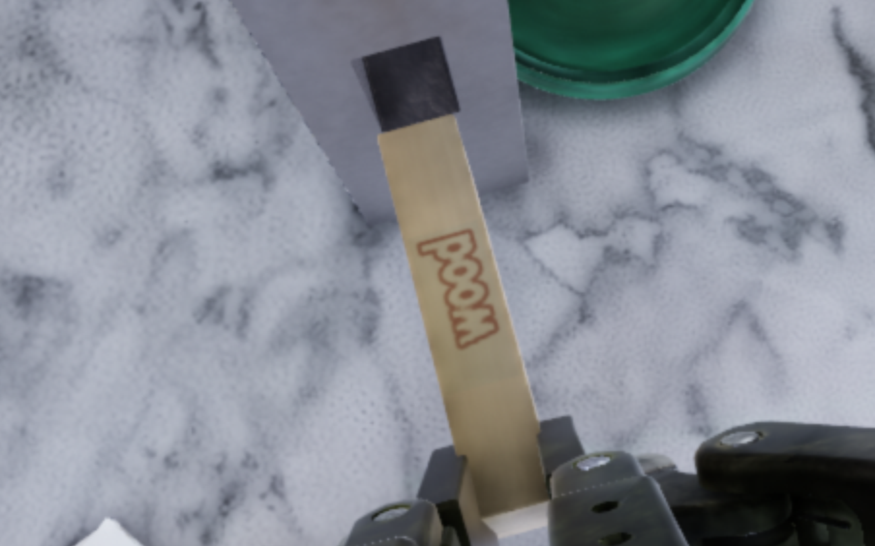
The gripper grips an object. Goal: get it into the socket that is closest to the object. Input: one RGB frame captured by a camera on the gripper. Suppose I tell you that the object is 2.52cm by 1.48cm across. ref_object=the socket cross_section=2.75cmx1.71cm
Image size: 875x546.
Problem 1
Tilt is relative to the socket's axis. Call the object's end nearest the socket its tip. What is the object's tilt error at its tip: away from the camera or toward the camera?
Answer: The tip is off by 6° away from the camera.

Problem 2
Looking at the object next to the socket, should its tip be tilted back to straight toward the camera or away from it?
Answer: Its tip should be tilted back toward the camera.

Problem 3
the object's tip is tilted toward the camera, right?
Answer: no

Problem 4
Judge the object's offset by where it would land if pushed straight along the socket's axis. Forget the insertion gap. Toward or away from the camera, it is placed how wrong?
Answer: Too far away from the camera
